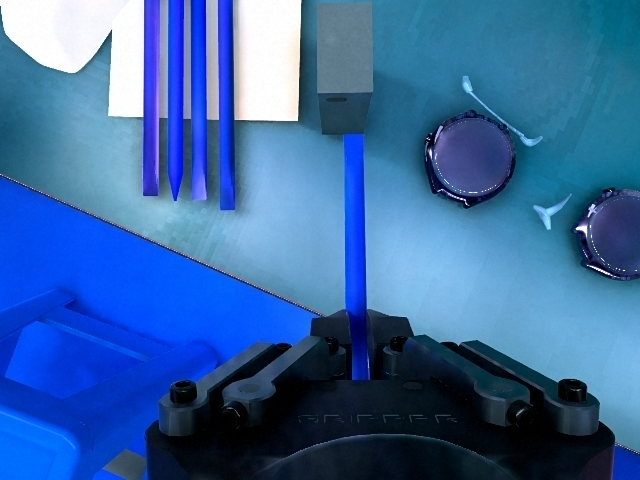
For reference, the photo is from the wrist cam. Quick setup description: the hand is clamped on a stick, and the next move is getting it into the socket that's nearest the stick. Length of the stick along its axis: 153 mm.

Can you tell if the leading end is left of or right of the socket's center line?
Right
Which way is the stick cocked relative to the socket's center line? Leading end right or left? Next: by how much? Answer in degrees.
0.0°
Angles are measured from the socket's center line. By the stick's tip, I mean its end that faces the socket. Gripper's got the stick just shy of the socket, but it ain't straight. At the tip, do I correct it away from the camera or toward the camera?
Toward
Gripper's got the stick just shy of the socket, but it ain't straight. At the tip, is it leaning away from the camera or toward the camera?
Away
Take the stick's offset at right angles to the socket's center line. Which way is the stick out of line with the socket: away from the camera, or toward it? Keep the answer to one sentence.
It is out of line toward the camera.
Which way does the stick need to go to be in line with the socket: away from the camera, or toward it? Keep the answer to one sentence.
It needs to go away from the camera.
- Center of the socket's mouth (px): (336, 99)
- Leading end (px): (353, 134)
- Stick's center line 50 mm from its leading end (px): (355, 248)
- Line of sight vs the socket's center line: 74.5°
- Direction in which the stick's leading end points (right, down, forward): [0.00, -0.96, 0.27]
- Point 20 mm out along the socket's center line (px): (337, 145)
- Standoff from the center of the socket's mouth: 16 mm
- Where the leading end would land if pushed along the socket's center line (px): (353, 97)
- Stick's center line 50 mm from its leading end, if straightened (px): (354, 252)
